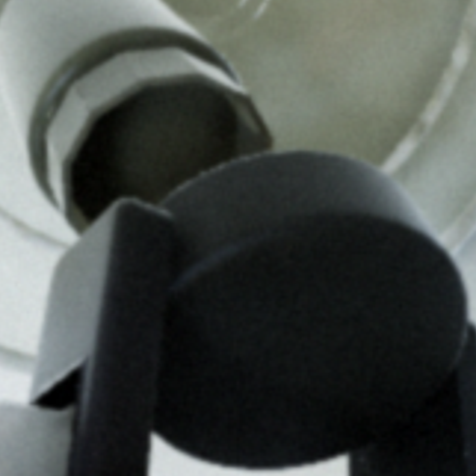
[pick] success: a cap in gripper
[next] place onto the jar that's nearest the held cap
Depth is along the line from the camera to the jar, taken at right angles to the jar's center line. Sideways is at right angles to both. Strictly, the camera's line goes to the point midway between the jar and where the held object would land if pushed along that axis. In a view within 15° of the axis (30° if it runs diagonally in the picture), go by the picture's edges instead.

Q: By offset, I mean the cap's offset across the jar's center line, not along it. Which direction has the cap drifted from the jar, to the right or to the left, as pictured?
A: It has drifted to the right.
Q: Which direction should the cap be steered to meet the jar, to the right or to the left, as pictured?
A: It should be steered to the left.
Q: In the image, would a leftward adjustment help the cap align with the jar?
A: Yes
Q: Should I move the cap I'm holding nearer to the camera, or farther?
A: I should move it nearer.
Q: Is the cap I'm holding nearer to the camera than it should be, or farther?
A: It's farther than it should be.
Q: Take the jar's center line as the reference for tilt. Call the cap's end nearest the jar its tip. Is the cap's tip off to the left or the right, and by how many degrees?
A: The right, 12°
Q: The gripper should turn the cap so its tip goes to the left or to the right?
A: So the tip goes to the left.
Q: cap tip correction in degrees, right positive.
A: -12
